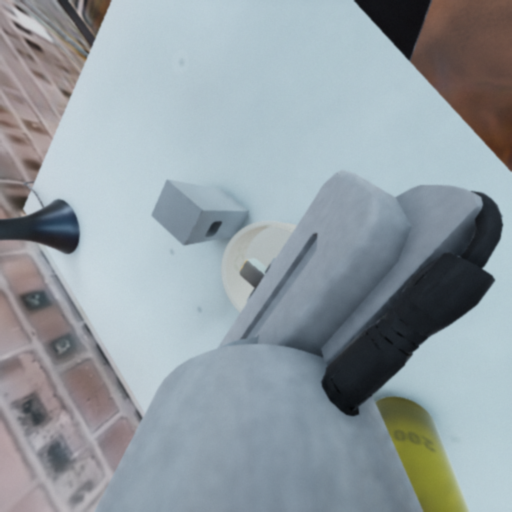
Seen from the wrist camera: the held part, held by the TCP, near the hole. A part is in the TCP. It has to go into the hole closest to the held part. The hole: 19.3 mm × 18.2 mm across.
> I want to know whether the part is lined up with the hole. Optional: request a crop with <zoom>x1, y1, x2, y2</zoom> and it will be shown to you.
<zoom>170, 190, 290, 310</zoom>
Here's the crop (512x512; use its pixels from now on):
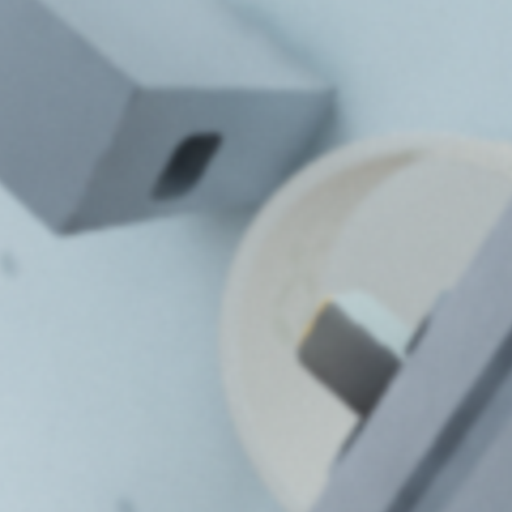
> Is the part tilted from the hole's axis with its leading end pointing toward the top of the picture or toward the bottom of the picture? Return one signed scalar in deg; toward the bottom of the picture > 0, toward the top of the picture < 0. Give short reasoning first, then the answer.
Leading end at (323, 319)
10 mm back along its center line: (357, 348)
If it were straight, that would be at (357, 349)
The difference has a component of 0.7 px toward the top of the picture
At about 4.69 px/mm, that's 0.7 / 4.69 = 0.1 mm
Its tail end leans asin(0.1 / 10) = 1° that way, so its leading end points toward the bottom of the picture
Answer: +1
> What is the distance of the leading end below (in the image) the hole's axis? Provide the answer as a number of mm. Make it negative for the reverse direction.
+5.6
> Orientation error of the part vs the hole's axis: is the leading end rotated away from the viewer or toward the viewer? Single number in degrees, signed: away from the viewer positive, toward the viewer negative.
+8
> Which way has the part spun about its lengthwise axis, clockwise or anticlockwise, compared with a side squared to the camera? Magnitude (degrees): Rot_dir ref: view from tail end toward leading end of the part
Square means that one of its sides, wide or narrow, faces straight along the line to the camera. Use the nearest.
26° anticlockwise
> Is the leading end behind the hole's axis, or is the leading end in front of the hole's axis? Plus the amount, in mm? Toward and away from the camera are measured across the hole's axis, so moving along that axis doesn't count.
Unclear from this view: probably between 14.0 mm in front and 4.0 mm in front. I'd look again from closer, or from another side.
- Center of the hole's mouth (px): (186, 167)
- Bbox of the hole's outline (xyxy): [150, 133, 221, 201]
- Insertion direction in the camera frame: [-0.74, -0.64, 0.21]
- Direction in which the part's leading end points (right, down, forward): [-0.73, -0.60, 0.34]
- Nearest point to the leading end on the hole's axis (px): (345, 305)
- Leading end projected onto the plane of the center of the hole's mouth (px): (160, 176)
